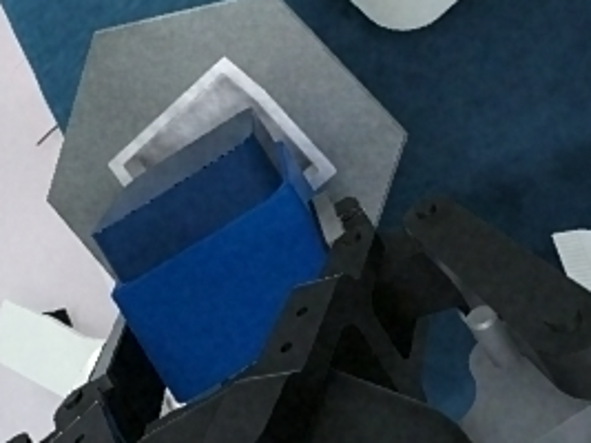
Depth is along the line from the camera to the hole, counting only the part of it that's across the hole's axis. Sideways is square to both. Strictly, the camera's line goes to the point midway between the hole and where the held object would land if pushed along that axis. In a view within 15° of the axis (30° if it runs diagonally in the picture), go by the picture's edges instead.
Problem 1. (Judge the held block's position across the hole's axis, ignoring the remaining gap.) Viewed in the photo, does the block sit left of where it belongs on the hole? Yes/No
No
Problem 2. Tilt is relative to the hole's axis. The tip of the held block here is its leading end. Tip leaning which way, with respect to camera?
Away from the camera.
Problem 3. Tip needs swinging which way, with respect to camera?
Toward the camera.
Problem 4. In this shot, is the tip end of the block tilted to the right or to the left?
It's tilted to the left.
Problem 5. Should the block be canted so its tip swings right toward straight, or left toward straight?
Right
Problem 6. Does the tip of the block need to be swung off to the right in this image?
Yes.
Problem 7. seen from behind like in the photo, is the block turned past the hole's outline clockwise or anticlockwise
clockwise
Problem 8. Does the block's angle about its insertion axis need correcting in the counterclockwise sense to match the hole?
Yes.
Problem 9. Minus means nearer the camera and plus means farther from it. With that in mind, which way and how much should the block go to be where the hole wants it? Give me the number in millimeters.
-4.6 mm
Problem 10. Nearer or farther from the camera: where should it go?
nearer
